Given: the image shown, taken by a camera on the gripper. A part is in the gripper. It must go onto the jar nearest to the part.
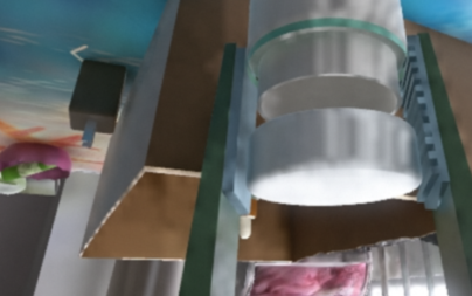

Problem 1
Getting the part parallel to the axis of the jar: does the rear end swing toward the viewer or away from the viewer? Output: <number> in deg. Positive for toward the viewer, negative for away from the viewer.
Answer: 1

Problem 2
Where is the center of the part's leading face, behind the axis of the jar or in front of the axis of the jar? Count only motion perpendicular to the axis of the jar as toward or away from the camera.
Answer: Behind

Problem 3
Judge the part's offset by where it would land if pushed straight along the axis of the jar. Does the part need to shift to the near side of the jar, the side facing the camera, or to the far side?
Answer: near

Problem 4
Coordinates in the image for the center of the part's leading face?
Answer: [331, 138]

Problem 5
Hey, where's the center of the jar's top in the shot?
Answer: [329, 108]

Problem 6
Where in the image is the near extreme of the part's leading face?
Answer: [330, 105]

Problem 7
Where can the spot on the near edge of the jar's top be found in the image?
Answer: [327, 73]

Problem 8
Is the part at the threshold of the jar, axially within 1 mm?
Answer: No

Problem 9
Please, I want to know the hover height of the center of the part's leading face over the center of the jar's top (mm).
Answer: 6.8 mm

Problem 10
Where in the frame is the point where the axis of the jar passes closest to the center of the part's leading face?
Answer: [329, 129]

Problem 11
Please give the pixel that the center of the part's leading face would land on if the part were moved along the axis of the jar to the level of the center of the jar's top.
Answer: [330, 117]

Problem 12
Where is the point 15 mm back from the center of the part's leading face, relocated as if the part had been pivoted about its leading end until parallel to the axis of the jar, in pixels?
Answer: [333, 187]
